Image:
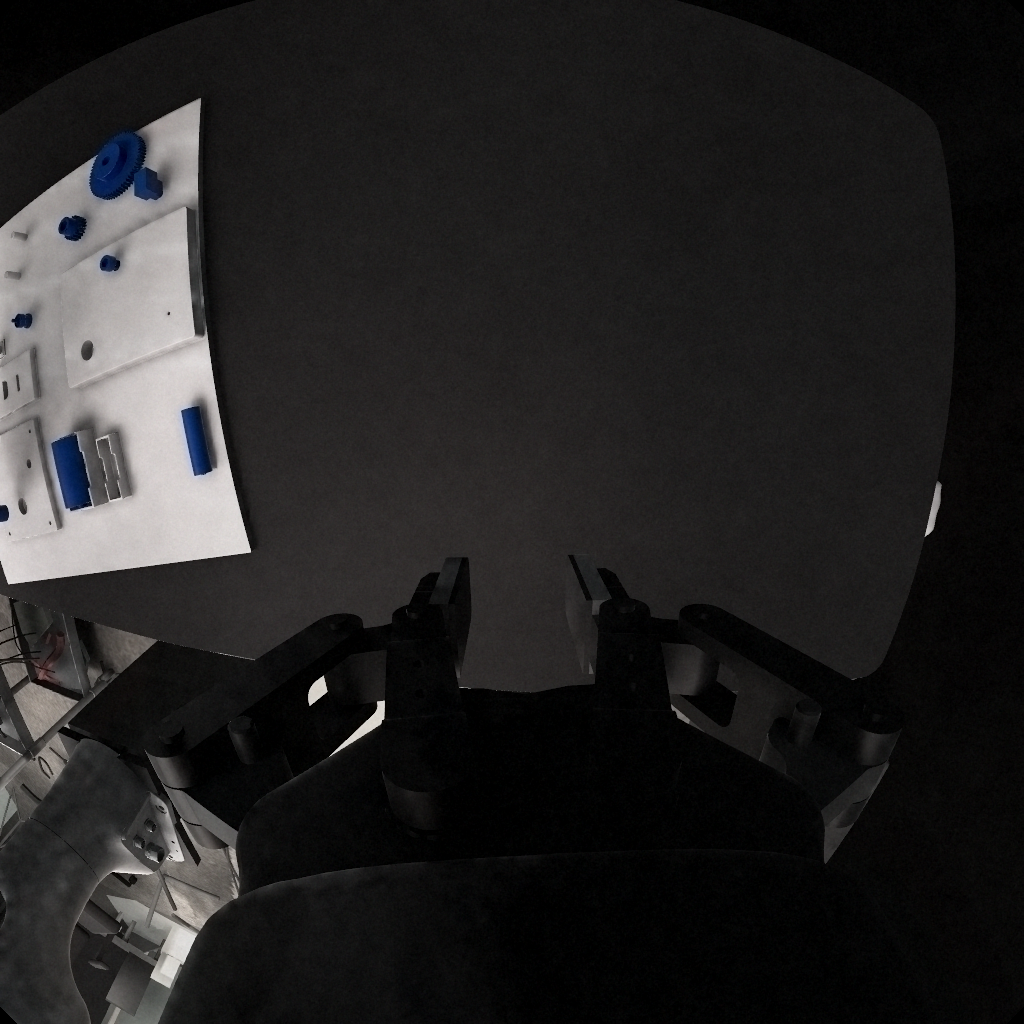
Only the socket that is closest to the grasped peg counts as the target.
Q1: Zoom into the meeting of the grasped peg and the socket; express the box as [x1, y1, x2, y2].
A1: [0, 460, 100, 560]
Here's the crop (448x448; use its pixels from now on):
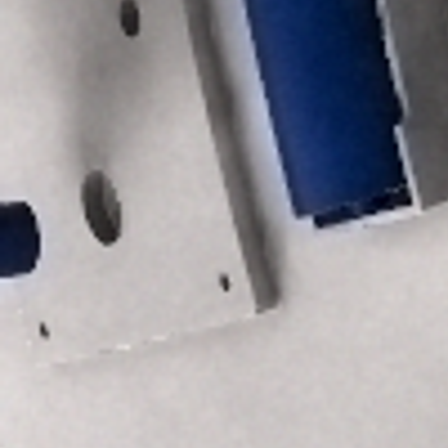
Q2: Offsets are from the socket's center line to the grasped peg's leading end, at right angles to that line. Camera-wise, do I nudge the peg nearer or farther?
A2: nearer
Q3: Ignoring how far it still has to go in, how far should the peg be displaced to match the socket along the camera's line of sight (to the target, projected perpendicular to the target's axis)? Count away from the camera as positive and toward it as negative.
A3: -11.4 mm
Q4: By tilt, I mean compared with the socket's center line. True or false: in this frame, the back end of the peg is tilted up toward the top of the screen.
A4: True
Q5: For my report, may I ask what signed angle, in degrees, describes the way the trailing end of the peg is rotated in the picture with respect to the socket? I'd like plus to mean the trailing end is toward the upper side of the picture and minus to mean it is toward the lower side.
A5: +9°
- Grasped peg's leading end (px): [25, 237]
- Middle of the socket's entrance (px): [100, 207]
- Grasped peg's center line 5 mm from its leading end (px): [9, 240]
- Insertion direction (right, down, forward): [-0.02, -0.26, 0.96]
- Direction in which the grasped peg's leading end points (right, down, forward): [-0.01, -0.11, 0.99]
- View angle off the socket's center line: 57°
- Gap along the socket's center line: 17.7 mm
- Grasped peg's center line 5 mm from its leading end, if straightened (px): [9, 243]
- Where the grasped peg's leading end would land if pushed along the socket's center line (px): [79, 216]
